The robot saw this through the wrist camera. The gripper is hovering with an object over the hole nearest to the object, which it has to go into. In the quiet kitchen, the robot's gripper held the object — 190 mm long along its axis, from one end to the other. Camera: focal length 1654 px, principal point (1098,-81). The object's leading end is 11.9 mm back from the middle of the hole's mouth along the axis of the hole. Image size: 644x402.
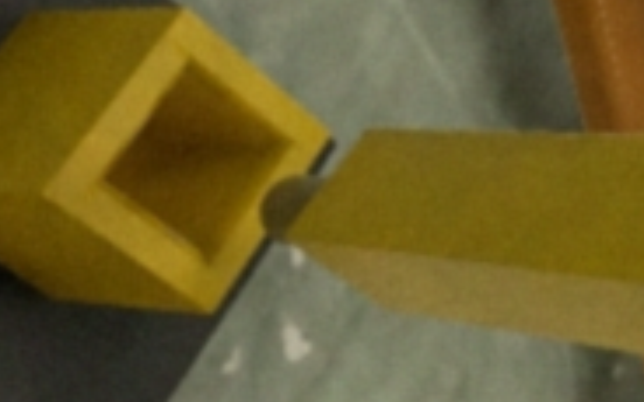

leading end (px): (284,208)
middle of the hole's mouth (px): (199,161)
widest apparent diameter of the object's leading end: 63 px
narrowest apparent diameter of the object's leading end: 57 px
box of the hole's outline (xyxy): [99, 60, 288, 261]
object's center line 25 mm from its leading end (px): (389,219)
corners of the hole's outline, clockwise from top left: (190,60), (288,142), (208,261), (99,181)
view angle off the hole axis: 35°
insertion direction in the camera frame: [-0.90, 0.04, 0.44]
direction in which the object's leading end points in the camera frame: [-0.76, 0.07, 0.65]
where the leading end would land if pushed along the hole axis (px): (216,205)
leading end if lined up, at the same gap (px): (267,163)
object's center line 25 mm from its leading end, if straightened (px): (440,217)
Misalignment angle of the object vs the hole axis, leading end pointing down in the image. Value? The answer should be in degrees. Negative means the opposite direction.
-1
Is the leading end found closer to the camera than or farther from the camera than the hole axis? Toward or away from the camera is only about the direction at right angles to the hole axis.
farther
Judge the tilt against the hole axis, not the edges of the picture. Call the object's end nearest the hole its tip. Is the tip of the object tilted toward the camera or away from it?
away
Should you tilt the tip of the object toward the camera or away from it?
toward
